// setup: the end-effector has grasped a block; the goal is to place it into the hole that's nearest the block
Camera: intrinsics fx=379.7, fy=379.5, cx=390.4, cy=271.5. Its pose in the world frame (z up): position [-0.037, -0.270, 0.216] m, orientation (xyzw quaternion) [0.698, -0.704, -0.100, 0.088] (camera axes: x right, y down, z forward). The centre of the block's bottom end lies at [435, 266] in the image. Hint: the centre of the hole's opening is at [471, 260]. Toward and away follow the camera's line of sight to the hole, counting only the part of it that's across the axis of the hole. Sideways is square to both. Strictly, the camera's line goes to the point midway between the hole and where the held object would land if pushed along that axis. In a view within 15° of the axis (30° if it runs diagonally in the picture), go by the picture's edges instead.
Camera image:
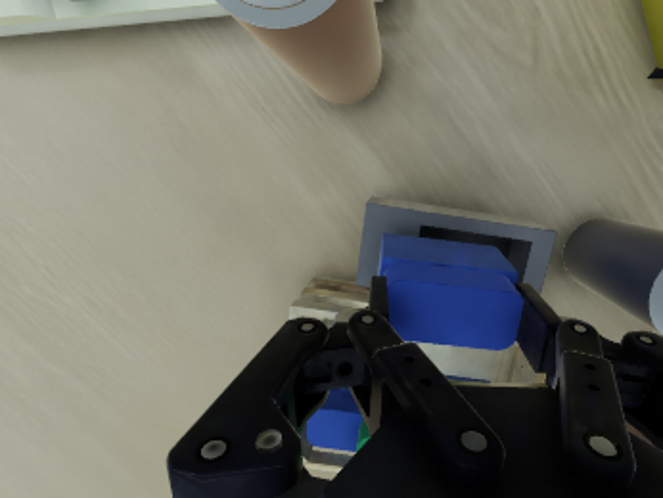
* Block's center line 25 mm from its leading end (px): [441, 284]
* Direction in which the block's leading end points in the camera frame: [-0.01, -0.38, 0.93]

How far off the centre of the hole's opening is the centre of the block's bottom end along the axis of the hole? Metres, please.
Can't tell exactly at this size: about 0.0000 to 0.0110 m. A closer look would help.
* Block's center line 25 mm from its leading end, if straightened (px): [440, 278]
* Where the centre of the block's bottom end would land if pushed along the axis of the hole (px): [434, 263]
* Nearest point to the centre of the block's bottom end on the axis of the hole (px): [473, 263]

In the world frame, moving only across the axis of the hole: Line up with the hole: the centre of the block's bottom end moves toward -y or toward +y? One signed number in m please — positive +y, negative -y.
-0.0209

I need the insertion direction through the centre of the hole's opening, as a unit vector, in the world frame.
[0.00, 0.00, -1.00]

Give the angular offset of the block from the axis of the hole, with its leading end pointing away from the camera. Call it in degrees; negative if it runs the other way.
-7

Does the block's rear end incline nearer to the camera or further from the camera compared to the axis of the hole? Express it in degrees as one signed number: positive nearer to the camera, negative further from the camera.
-7

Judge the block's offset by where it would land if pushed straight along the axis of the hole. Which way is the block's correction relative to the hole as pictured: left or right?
Right

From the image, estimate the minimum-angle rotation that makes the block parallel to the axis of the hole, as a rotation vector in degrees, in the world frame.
[-1, 7, 0]
